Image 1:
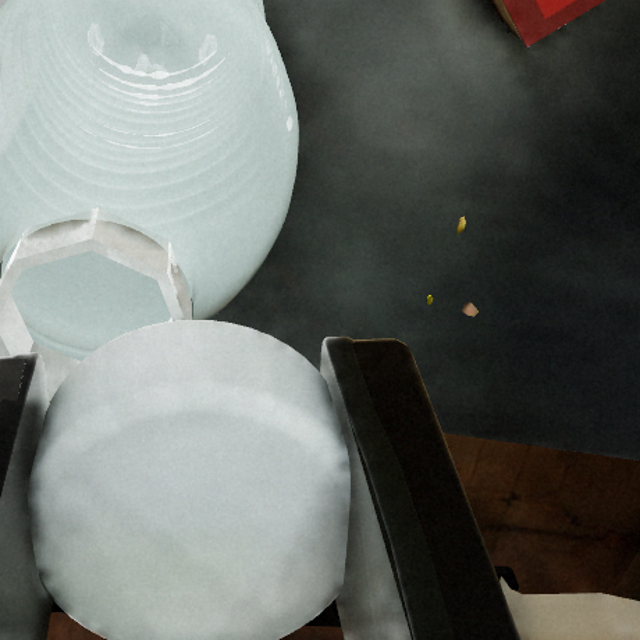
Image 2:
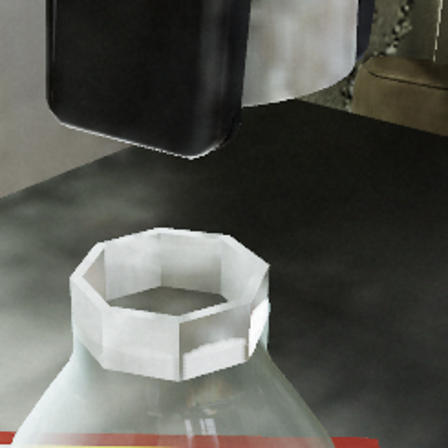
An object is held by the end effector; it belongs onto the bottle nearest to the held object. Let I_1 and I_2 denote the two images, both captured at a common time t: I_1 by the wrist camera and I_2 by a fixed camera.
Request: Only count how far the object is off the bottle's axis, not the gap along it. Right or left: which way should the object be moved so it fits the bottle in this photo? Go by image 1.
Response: left

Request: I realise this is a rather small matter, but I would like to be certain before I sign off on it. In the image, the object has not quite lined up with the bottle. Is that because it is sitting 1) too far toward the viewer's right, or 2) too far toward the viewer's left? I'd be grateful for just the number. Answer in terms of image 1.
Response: 1

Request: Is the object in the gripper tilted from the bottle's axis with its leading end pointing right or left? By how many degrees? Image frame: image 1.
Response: 0 degrees

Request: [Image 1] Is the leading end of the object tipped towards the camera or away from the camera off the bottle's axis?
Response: away

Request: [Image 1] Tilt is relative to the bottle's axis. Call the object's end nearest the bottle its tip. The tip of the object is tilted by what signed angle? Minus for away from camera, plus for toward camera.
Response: -4°

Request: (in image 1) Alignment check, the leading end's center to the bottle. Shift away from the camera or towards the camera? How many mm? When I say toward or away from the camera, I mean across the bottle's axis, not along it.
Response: 1 mm away

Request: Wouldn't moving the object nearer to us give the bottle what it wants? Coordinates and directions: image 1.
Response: No

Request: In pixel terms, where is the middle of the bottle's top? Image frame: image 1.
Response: x=88, y=331

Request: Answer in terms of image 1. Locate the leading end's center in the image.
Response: x=194, y=452

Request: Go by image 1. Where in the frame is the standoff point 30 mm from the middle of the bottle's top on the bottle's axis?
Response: x=54, y=520

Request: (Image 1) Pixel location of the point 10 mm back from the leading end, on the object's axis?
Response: x=196, y=524

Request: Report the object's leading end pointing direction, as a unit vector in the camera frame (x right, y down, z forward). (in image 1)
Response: [-0.03, -0.40, 0.92]

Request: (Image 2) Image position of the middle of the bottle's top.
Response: x=168, y=270

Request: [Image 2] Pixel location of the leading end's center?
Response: x=225, y=72

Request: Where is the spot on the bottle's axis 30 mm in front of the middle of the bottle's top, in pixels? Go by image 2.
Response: x=169, y=29

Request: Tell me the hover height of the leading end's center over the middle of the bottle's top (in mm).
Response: 22

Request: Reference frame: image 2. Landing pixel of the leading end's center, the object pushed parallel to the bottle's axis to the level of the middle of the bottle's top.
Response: x=220, y=232

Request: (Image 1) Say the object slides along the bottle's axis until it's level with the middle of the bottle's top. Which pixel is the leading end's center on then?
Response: x=192, y=329

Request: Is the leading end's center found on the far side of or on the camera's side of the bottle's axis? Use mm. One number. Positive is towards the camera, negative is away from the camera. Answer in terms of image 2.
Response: -11

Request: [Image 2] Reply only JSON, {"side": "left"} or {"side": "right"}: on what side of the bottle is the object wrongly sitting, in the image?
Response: {"side": "right"}
